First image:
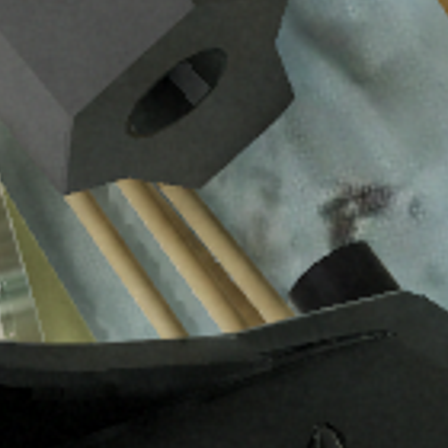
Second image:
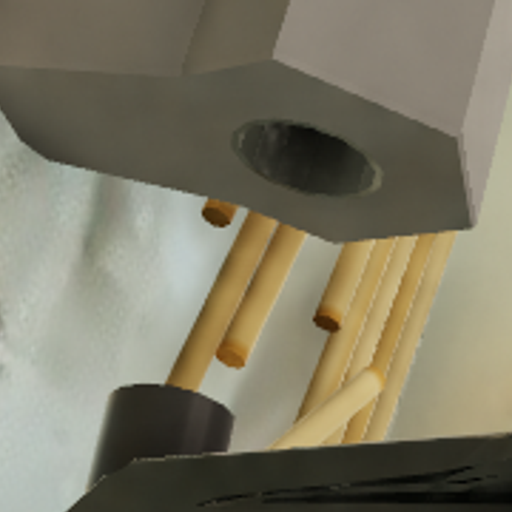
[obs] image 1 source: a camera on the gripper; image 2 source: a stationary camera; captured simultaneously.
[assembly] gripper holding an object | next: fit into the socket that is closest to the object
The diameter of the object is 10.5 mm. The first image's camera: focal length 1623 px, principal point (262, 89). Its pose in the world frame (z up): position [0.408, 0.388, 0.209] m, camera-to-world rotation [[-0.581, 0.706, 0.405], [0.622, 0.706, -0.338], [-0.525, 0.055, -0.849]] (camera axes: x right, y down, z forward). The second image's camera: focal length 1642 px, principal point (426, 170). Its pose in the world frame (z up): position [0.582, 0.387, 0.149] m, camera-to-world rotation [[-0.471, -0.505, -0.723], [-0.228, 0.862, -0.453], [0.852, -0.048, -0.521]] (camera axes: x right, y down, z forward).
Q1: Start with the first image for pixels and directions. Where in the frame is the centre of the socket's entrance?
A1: (177, 93)
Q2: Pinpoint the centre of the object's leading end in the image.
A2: (329, 273)
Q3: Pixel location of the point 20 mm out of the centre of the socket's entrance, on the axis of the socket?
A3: (294, 230)
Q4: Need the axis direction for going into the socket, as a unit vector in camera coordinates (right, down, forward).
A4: [-0.62, -0.71, 0.34]
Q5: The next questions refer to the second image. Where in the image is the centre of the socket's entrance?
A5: (306, 160)
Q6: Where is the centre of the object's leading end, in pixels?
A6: (171, 411)
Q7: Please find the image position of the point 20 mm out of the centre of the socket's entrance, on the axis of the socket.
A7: (242, 370)
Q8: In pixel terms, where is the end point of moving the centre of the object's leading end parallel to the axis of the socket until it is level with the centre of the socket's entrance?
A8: (255, 149)
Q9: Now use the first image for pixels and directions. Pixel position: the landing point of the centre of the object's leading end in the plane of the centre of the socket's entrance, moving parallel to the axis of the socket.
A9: (186, 106)
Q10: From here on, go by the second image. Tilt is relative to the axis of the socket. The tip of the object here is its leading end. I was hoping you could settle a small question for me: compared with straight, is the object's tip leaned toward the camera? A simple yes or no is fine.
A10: No
